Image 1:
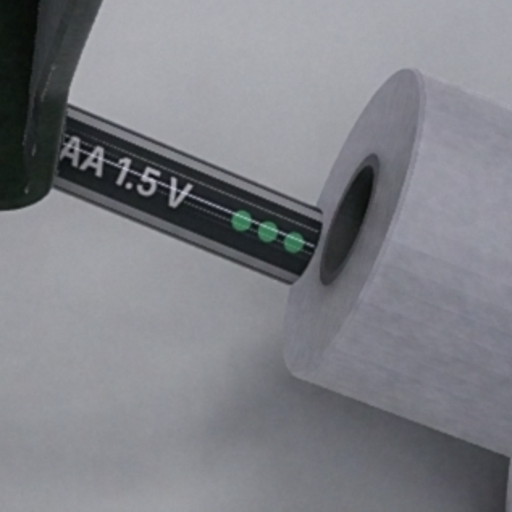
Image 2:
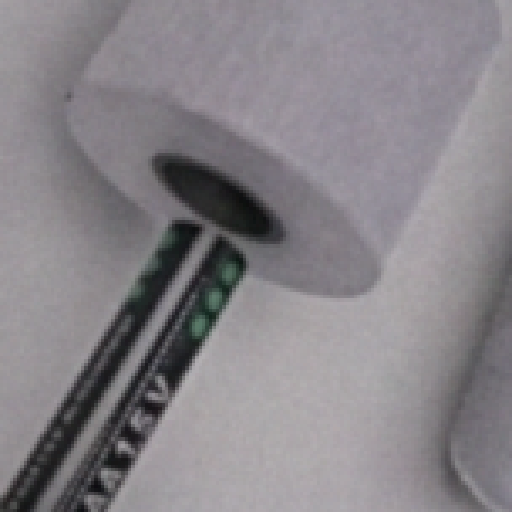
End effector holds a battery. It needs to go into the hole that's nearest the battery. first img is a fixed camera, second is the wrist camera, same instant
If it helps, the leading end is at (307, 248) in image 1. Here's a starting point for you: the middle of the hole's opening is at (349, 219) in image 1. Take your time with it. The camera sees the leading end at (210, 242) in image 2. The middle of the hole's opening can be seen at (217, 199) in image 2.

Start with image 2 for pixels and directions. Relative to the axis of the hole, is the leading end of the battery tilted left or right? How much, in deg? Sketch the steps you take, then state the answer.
Leading end at (210, 242)
30 mm back along its center line: (75, 468)
If it were straight, that would be at (71, 467)
The difference has a component of 4.1 px right
At about 9.34 px/mm, that's 4.1 / 9.34 = 0.4 mm
Its tail end leans asin(0.4 / 30) = 1° that way, so its leading end points left
Answer: Left, 1°

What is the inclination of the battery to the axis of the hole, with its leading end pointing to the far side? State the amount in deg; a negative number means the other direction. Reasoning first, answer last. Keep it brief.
If it were straight, the battery would be seen about 73° from end-on
It's seen about 70° from end-on
Its tail end leans 73 - 70 = 3° to the near side, so its leading end points to the far side
Answer: 3

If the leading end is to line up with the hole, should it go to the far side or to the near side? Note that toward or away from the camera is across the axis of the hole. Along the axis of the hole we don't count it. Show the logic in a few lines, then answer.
Image 2: leading end at (210, 242), hole at (217, 199)
Image 1: leading end at (307, 248), hole at (349, 219)
Let g be the gap along the axis, d the offset away from image 2's camera, and s the offset to the right in image 2
s ≈ 1.9 mm
In image 2 it looks 4.5 mm out along the axis: 0.95 g + 0.32 d = 4.5
In image 1 it looks 5.2 mm across the axis (down is positive): 0.73 d + 0.69 s = 5.2
Solving: g = 2.9 mm, d = 5.3 mm
Answer: Near side

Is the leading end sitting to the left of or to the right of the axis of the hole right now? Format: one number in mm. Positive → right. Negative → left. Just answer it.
1.9
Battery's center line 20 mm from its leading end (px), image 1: (159, 187)
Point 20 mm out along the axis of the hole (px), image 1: (198, 160)
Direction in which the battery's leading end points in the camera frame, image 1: [0.90, 0.39, 0.22]
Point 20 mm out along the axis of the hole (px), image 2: (123, 351)
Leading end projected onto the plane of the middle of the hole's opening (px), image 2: (223, 221)
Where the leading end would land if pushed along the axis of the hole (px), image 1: (329, 257)

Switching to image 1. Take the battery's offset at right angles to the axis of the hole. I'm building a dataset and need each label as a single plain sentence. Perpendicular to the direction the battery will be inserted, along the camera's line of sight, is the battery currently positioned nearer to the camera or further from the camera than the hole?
It is positioned further from the camera.

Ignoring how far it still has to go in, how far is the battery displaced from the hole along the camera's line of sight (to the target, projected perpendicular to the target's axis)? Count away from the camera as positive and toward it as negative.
+2.3 mm
